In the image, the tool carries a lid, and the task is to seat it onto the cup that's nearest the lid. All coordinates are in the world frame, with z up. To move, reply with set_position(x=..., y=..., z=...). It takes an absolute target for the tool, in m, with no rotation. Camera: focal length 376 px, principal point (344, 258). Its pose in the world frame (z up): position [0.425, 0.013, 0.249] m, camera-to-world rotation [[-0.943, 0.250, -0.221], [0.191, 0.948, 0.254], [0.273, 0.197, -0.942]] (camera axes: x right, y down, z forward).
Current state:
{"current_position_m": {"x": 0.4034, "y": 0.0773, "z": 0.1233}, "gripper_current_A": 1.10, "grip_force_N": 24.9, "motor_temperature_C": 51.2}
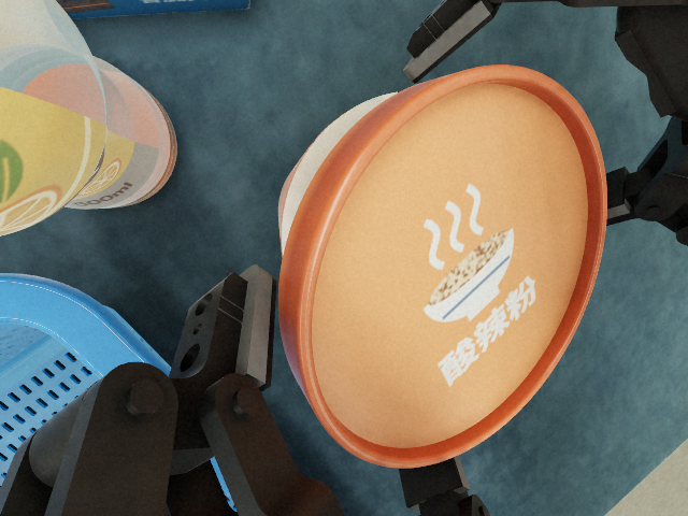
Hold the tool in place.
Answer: set_position(x=0.4034, y=0.0773, z=0.1233)
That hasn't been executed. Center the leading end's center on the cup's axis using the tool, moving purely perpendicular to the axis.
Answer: set_position(x=0.3974, y=0.0701, z=0.1233)
